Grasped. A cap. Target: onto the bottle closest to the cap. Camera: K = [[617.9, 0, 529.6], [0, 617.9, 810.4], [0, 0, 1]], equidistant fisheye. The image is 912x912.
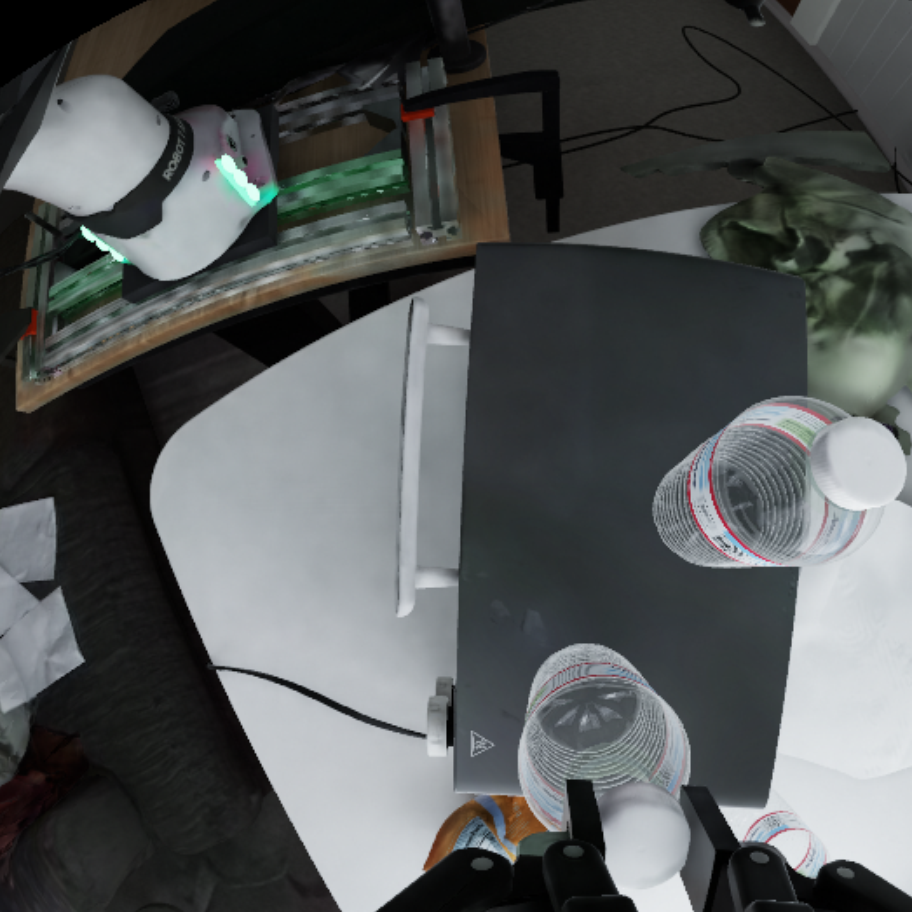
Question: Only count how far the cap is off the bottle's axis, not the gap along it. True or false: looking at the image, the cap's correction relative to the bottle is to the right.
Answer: False
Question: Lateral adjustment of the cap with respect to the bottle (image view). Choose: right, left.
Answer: Left
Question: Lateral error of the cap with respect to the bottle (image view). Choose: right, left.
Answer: Right
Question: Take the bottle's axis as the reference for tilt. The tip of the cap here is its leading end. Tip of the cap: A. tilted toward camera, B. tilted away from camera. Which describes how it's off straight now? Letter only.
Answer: A
